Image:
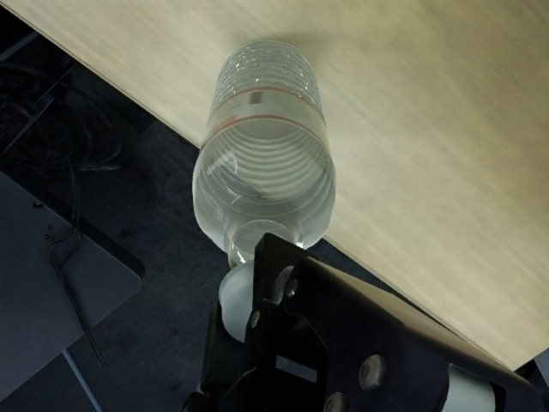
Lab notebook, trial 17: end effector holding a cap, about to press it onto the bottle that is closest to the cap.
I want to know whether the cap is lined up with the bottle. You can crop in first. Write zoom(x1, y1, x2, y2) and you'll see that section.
zoom(170, 160, 360, 350)
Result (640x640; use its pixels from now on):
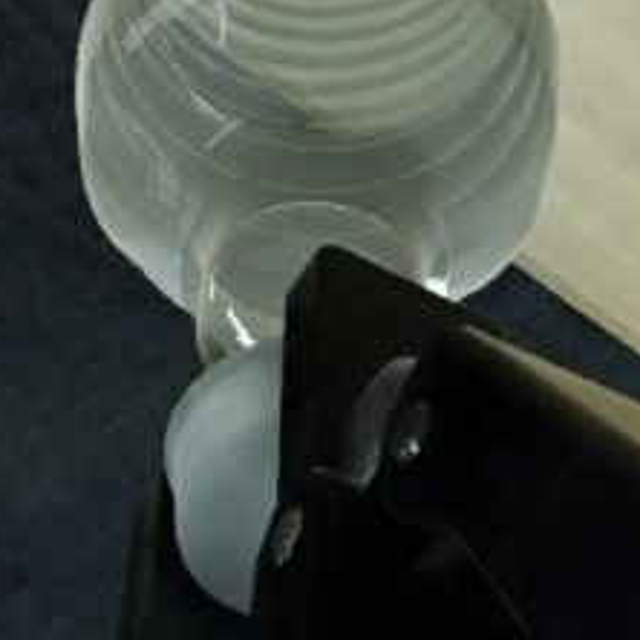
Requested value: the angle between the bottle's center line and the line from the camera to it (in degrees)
36
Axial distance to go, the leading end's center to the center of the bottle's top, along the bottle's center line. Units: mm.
26.0 mm
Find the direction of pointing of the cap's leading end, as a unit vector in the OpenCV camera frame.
[-0.07, -0.54, 0.84]
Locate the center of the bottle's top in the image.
(313, 296)
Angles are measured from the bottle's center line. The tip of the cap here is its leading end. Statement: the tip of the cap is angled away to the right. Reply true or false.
false
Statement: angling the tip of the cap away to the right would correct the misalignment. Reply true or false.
true
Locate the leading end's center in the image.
(311, 446)
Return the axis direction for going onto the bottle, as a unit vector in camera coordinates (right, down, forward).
[0.00, -0.52, 0.86]
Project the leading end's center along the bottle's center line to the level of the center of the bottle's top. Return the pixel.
(315, 295)
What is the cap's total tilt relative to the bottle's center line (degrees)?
4
